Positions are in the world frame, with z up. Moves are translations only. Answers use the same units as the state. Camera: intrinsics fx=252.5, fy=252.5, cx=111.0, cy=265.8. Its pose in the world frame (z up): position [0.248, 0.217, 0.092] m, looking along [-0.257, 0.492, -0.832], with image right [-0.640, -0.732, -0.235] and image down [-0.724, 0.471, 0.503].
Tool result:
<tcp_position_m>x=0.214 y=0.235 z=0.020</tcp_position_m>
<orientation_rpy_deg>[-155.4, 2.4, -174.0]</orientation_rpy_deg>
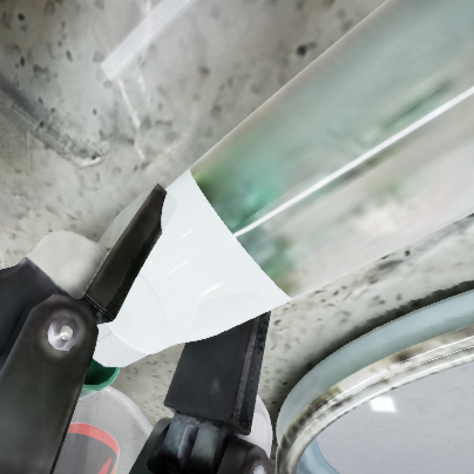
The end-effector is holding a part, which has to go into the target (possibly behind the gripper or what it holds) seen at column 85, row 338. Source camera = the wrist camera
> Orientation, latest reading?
[-155.4, 2.4, -174.0]

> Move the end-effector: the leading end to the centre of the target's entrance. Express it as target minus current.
x=-0.005 y=0.017 z=-0.002
